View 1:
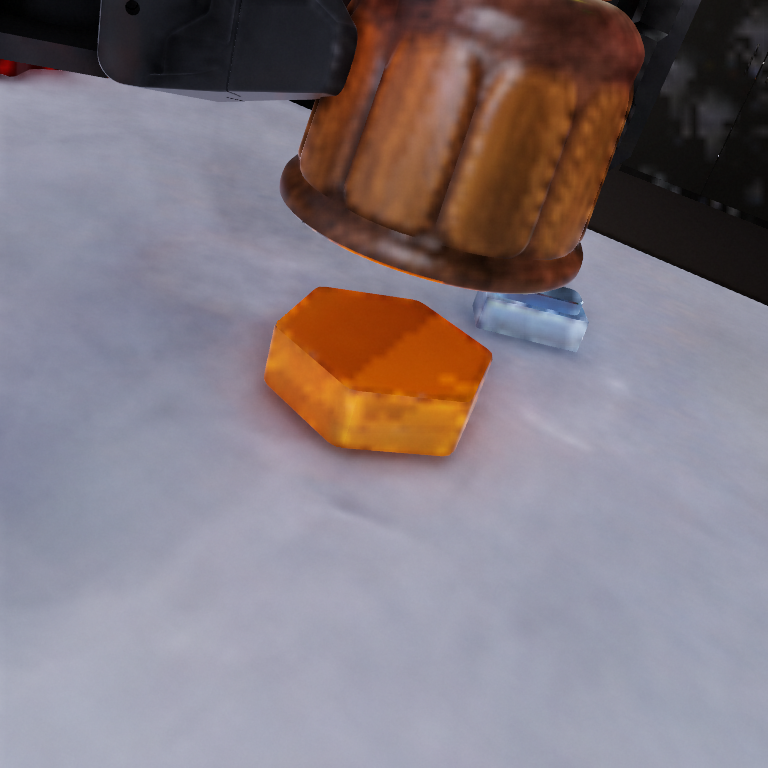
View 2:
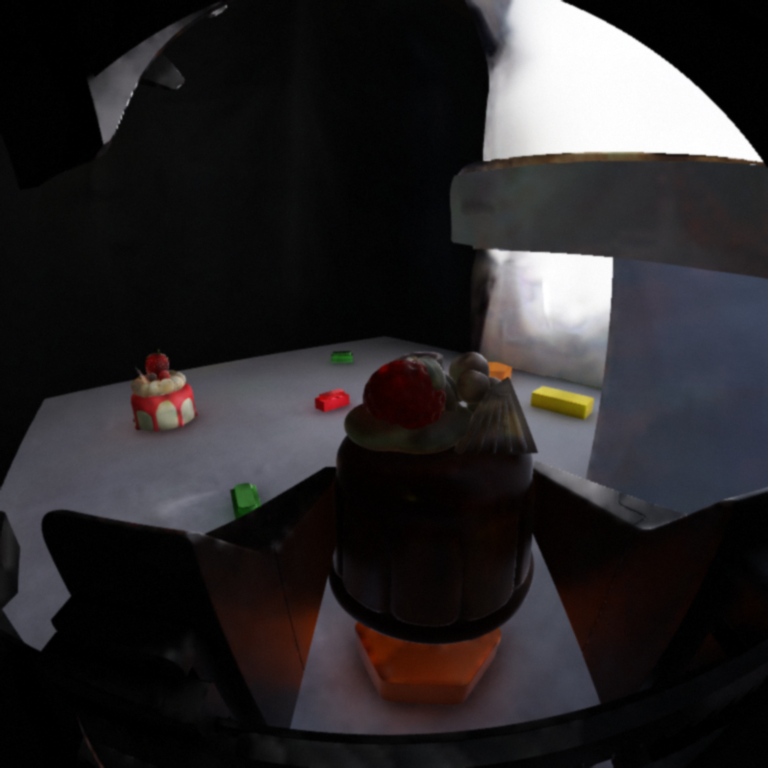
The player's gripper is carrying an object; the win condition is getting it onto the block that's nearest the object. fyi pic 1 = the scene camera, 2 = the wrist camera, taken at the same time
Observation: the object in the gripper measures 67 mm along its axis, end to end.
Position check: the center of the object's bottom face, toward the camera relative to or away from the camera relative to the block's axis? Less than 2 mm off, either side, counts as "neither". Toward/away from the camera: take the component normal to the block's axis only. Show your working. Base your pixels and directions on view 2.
View 2: bottom at (432, 566), block at (428, 630)
View 1: bottom at (430, 224), block at (388, 338)
Let g be the gap along the axis, d the offset away from view 2's camera, and s the offset to the right in view 2
s ≈ -0.5 mm
In view 2 it looks 20.6 mm out along the axis: 0.61 g + 0.79 d = 20.6
In view 1 it looks 24.7 mm out along the axis: 0.89 g - 0.43 d - 0.14 s = 24.7
Solving: g = 29.3 mm, d = 3.4 mm
Final answer: away
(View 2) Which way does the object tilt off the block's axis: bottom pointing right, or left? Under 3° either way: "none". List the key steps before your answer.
Bottom at (432, 566)
50 mm back along its center line: (439, 419)
If it were straight, that would be at (441, 419)
The difference has a component of 2.4 px left
At about 3.94 px/mm, that's 2.4 / 3.94 = 0.6 mm
Its back end leans asin(0.6 / 50) = 1° that way, so its bottom points right
Final answer: none
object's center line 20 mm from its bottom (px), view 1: (461, 128)
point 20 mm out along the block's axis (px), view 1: (412, 258)
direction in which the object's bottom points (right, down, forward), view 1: [-0.26, 0.82, 0.50]
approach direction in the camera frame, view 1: [-0.25, 0.83, 0.50]
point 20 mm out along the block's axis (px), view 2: (432, 594)
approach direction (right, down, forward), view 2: [0.01, 0.96, 0.29]
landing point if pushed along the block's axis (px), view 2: (427, 623)
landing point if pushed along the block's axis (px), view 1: (393, 346)
